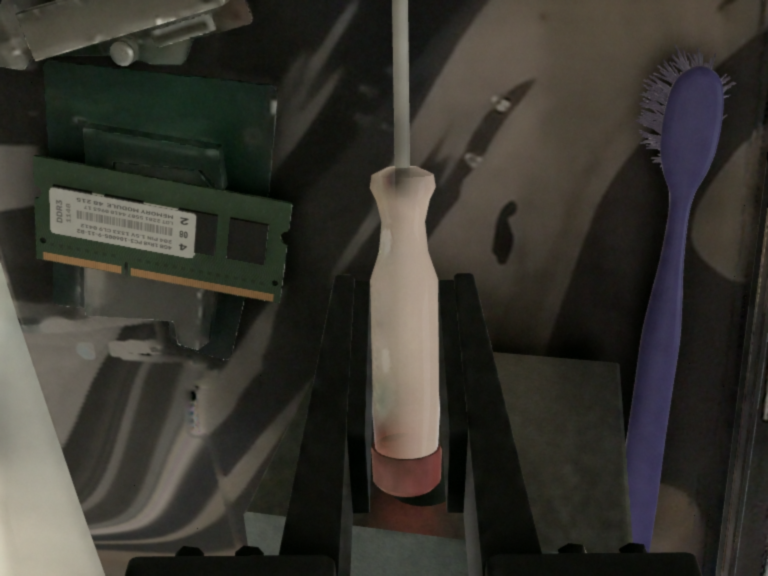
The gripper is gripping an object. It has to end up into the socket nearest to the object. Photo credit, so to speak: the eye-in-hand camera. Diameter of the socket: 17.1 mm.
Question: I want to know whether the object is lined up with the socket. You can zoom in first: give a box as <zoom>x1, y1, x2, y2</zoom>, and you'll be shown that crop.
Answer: <zoom>60, 106, 530, 576</zoom>
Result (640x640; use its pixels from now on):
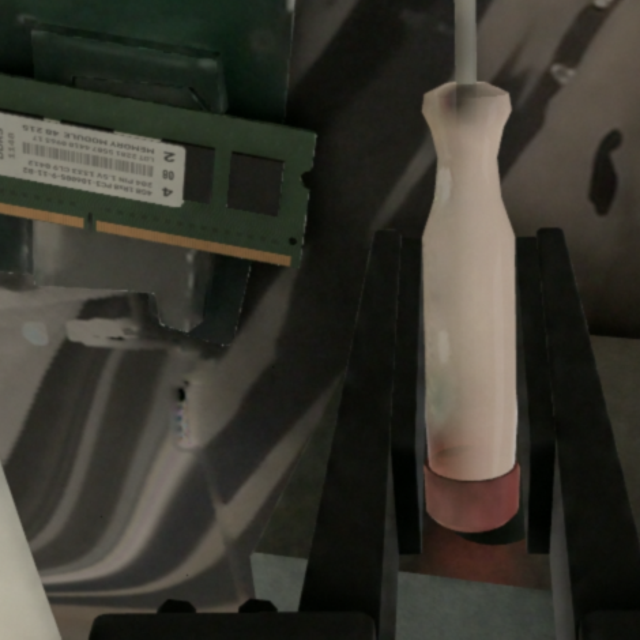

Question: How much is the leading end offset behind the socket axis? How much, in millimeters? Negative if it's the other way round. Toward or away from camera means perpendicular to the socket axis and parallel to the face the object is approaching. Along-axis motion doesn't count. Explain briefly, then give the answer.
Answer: Leading end at (472, 514), socket at (493, 509)
Gap along the axis ≈ 3.7 mm
Pushed straight in, it lands at (472, 531)
Its miss has a component of 22.8 px toward the viewer
Scale that way ≈ 4.18 px/mm
Offset = 22.8 / 4.18 = 5.5 mm
So: -5.5

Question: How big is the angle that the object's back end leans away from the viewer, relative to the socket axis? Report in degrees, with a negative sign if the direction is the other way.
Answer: 15

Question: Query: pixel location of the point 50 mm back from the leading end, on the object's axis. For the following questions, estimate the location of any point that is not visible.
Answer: (468, 207)

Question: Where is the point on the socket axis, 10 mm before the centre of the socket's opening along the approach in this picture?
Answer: (493, 461)

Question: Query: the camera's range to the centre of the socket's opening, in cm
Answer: 19.2 cm

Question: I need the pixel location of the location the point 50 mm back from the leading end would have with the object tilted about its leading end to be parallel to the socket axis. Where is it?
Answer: (466, 237)
